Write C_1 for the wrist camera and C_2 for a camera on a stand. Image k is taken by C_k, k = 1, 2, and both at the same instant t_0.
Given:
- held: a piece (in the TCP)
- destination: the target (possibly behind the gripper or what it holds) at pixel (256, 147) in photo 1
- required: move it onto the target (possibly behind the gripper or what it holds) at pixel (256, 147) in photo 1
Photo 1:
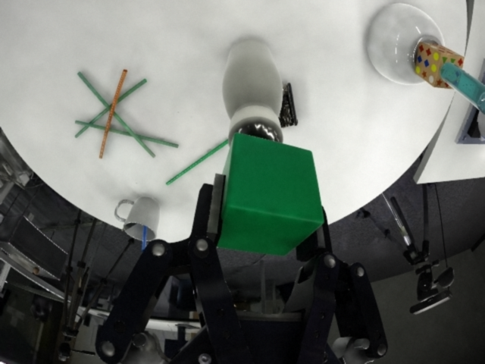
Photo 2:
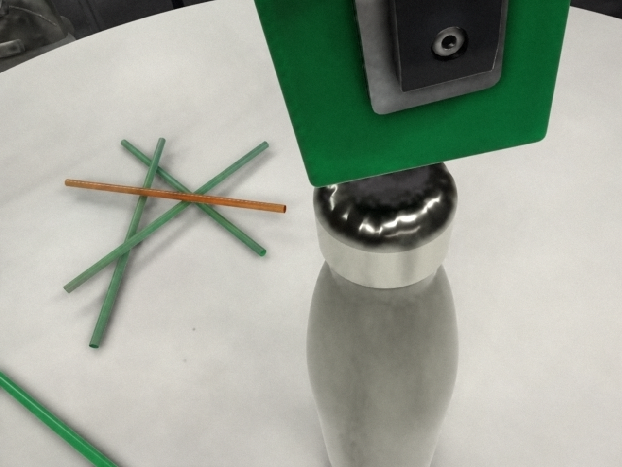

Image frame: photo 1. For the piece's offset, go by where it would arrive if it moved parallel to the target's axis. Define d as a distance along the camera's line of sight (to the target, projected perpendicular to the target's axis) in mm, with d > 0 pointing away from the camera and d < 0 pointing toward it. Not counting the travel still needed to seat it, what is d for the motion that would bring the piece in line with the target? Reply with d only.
2.9

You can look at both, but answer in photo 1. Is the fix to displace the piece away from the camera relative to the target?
Yes

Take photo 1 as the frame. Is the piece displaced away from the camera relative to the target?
No

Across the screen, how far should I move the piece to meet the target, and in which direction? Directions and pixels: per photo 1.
3.4 mm to the left

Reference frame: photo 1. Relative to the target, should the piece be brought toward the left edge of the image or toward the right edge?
It should be brought toward the left edge.

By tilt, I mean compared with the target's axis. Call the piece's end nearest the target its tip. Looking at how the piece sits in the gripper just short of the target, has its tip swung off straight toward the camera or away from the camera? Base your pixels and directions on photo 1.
Its tip has swung 6° toward the camera.

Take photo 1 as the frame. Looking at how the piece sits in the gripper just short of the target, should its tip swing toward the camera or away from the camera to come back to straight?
Its tip should swing 6° away from the camera.

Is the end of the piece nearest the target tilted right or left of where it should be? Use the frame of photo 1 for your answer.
right
